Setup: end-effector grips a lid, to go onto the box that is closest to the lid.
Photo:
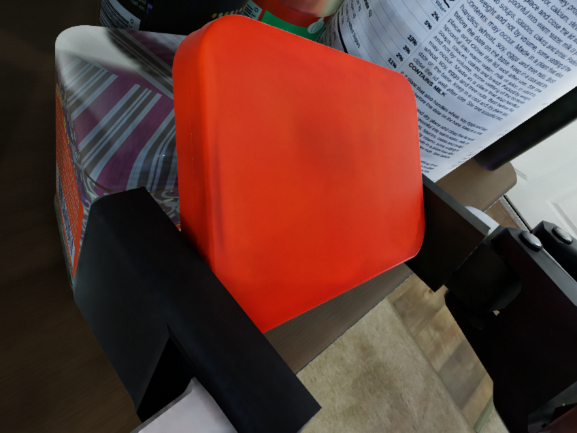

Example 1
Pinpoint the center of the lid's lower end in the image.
(323, 170)
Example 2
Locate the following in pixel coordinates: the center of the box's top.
(218, 102)
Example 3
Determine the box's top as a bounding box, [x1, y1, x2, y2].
[45, 23, 347, 205]
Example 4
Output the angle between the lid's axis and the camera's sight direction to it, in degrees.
51.3
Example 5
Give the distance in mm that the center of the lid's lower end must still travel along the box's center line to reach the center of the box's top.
19.7 mm
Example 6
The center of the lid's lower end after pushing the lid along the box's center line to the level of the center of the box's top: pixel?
(282, 211)
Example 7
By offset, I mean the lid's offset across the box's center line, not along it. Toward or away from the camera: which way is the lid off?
Toward the camera
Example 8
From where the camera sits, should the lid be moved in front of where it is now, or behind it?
behind
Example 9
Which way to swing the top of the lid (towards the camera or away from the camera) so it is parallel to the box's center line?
Away
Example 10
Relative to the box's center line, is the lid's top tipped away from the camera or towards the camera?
Towards
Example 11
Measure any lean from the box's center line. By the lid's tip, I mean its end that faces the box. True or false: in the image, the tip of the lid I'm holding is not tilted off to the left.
False
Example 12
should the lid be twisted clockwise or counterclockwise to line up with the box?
counterclockwise
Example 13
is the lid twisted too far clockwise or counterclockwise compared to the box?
clockwise
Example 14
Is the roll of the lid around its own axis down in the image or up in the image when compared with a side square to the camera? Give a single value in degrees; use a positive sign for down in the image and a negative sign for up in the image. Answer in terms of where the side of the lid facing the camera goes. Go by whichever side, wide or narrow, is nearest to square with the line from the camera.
-0.5
